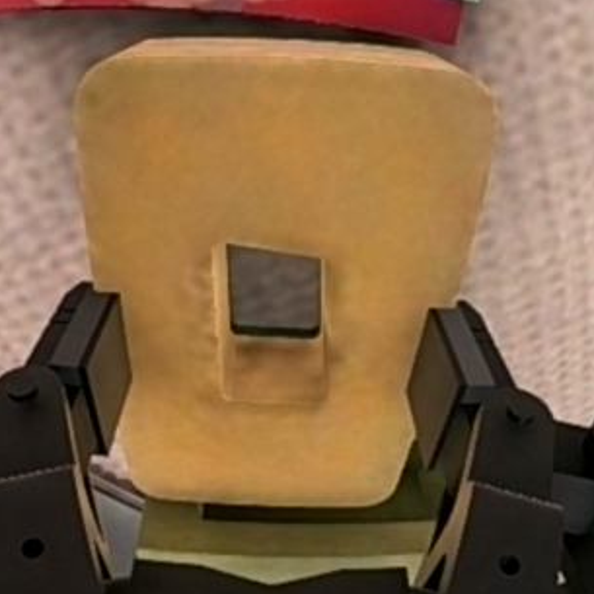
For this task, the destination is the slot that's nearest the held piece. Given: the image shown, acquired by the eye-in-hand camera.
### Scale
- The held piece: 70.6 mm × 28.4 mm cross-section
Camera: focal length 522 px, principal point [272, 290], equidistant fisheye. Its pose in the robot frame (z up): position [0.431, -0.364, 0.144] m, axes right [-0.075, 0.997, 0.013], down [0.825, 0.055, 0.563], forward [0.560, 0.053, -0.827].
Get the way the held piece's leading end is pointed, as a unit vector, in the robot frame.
[1.00, 0.03, 0.01]
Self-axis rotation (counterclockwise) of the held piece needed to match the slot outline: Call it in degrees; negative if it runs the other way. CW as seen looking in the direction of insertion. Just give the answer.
1.4
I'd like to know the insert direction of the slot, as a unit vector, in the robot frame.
[1.00, 0.00, 0.00]
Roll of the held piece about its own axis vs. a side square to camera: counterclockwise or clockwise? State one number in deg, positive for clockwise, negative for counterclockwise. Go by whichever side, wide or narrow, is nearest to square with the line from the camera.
-1.0
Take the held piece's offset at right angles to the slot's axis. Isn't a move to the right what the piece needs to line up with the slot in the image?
Yes
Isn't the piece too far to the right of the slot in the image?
No
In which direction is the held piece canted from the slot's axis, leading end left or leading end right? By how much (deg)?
1.8° right
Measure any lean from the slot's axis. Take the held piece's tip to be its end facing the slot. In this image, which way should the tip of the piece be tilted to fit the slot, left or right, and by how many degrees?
Left, 1.8 degrees
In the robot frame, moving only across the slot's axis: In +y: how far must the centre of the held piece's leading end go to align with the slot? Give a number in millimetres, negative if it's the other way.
18.7
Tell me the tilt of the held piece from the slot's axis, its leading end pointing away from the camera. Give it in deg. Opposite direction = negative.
-0.4
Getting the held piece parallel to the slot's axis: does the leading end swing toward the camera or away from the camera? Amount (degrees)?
0.4° away
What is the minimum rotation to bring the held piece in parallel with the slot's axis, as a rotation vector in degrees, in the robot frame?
[0, 1, -2]
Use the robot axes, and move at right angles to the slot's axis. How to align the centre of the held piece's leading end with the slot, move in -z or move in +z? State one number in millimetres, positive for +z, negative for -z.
3.2
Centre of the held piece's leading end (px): [263, 466]
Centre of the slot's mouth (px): [327, 479]
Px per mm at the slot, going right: 3.4
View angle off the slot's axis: 36.4°
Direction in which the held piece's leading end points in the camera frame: [-0.05, 0.83, 0.55]
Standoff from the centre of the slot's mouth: 1.0 mm
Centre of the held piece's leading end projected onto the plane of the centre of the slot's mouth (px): [262, 469]
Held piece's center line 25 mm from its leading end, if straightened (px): [269, 409]
